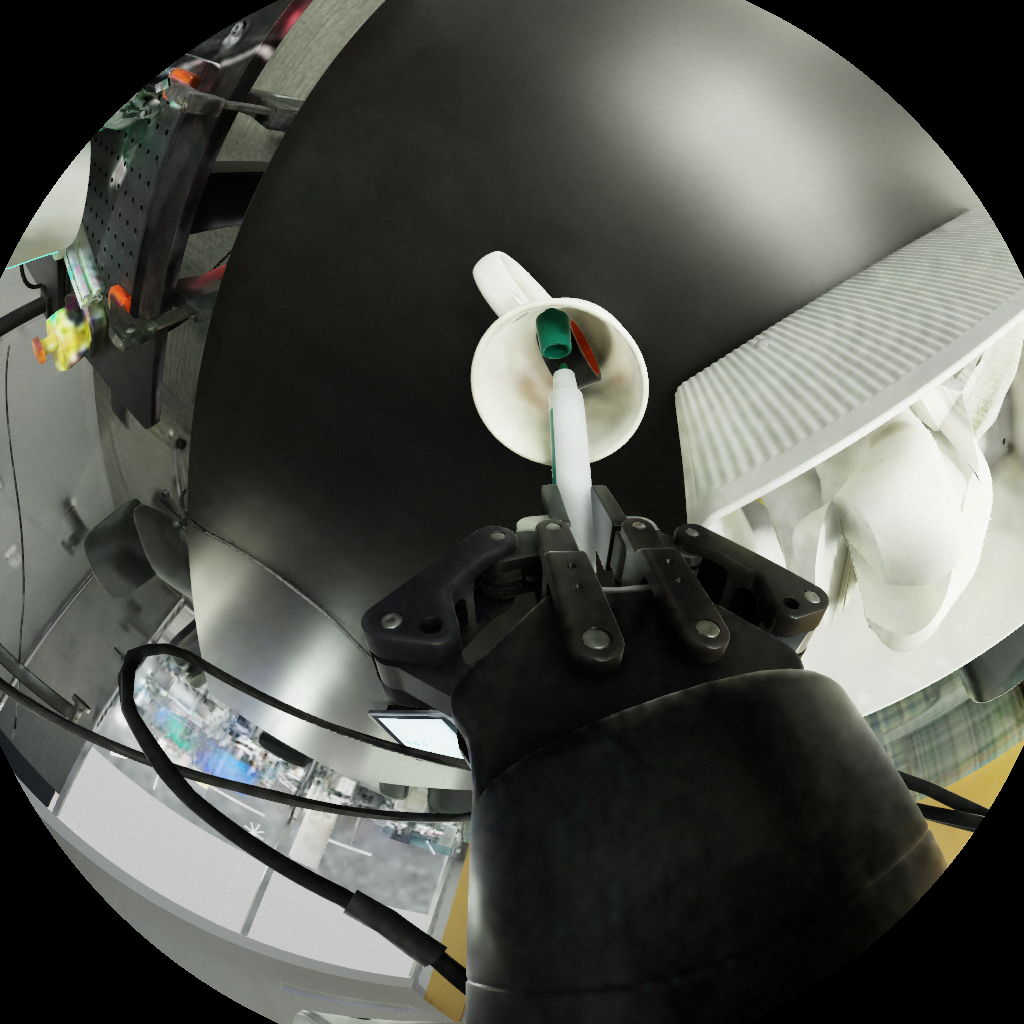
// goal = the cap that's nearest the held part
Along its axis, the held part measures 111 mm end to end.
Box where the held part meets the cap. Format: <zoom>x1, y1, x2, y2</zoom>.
<zoom>500, 310, 610, 420</zoom>
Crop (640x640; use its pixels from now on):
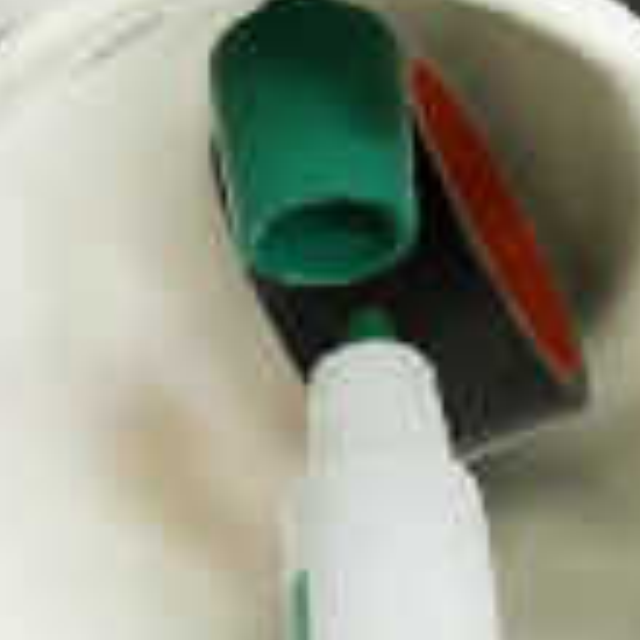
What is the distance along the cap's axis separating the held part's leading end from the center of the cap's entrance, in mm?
6.7 mm
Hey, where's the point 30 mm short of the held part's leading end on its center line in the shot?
x=389, y=585
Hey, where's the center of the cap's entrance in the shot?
x=326, y=241
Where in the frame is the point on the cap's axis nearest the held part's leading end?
x=331, y=300
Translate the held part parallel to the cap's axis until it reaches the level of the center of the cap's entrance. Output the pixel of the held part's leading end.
x=361, y=257
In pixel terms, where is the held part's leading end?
x=367, y=316
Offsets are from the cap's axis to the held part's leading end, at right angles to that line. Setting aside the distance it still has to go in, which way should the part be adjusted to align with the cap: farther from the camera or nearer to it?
Nearer
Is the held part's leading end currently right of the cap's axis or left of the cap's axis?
right
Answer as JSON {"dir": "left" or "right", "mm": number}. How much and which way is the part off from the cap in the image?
{"dir": "right", "mm": 3.1}
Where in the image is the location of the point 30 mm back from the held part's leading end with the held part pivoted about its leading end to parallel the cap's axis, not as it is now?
x=390, y=605
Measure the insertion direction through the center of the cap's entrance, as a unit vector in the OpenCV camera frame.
[-0.02, -0.98, 0.18]
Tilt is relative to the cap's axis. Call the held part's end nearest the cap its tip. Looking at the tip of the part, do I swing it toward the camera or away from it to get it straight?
Toward
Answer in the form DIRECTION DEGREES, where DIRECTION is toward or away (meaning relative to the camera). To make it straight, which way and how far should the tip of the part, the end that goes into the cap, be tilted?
toward 7
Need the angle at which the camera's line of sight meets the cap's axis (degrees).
56°
